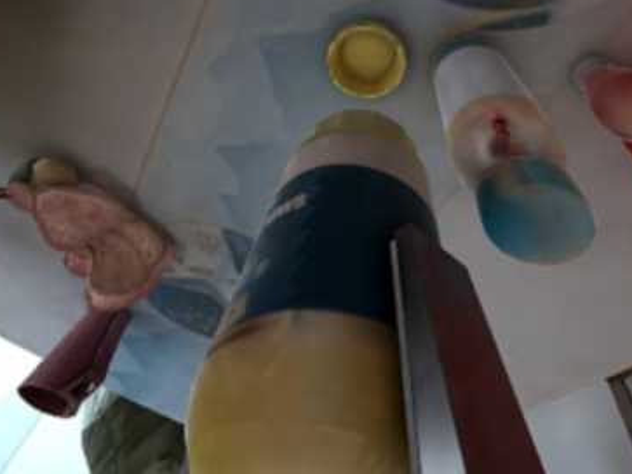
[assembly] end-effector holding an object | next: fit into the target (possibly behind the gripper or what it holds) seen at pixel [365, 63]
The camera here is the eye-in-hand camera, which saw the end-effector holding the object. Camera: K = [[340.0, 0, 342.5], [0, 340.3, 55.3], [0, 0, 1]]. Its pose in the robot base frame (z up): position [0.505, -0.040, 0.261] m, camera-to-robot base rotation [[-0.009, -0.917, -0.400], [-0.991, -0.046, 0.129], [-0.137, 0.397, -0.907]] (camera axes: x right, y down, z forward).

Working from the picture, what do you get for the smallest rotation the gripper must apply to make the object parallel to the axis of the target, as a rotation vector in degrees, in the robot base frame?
[-1, -3, 0]
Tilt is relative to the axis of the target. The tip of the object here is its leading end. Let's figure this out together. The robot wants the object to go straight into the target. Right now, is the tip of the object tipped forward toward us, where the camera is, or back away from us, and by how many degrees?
Back away from us, 3 degrees.
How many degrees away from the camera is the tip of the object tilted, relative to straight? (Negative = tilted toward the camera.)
3°
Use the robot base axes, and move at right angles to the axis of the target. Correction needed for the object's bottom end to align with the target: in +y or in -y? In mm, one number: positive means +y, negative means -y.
5.6
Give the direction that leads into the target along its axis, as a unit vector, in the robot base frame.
[0.00, 0.00, -1.00]
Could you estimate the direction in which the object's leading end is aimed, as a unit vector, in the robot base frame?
[-0.05, 0.02, -1.00]
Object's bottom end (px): [359, 157]
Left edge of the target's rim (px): [329, 57]
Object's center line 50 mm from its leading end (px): [349, 248]
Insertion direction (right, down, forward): [0.14, -0.40, 0.91]
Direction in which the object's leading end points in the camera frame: [0.12, -0.35, 0.93]
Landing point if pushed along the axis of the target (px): [372, 64]
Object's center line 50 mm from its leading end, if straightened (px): [346, 253]
